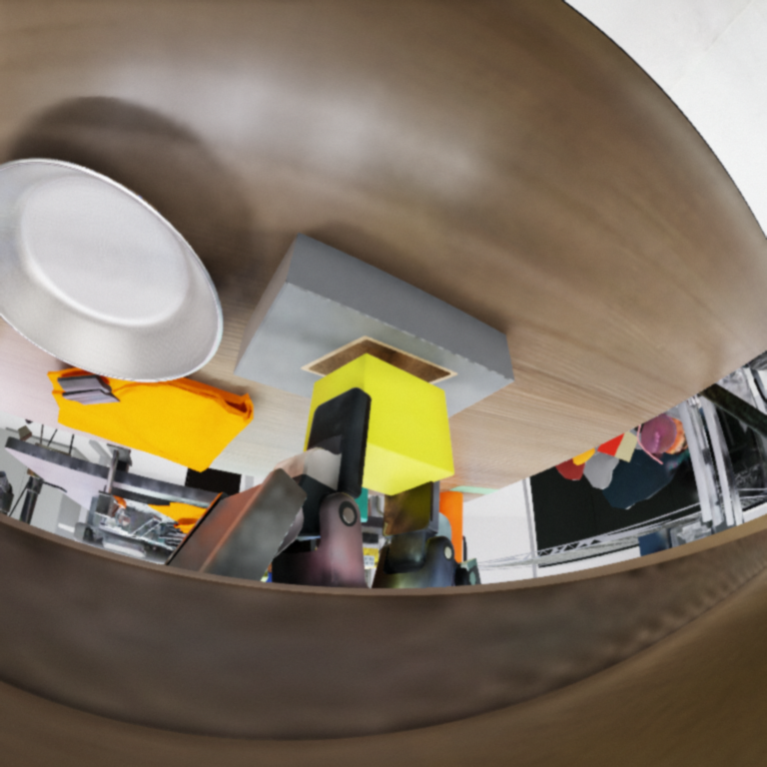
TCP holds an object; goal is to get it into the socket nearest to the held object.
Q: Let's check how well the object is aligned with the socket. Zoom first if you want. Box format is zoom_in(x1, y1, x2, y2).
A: zoom_in(260, 320, 500, 560)
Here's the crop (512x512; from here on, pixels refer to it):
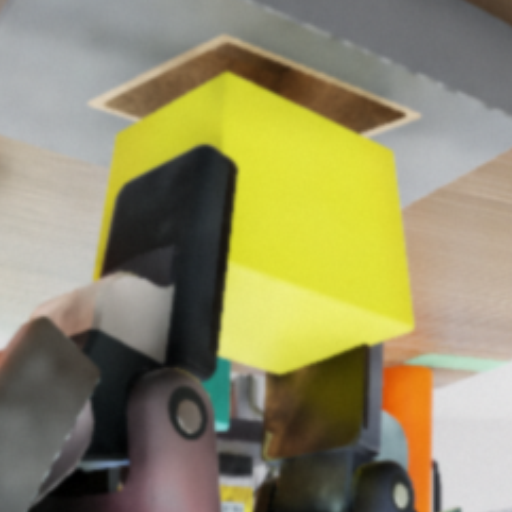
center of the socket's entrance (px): (255, 109)
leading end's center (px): (255, 142)
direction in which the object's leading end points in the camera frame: [0.01, -0.73, 0.68]
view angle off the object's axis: 48 degrees
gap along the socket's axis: 9 mm
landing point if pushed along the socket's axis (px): (256, 103)
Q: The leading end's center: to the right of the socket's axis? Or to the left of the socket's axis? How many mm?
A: 0 mm
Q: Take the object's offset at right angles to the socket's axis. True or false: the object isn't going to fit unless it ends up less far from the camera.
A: False
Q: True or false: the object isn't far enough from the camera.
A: True
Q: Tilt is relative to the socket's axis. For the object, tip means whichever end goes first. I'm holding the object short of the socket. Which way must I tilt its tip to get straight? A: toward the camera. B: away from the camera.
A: A
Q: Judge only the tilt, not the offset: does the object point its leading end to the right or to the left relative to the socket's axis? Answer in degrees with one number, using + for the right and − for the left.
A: 0
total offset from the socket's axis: 2 mm
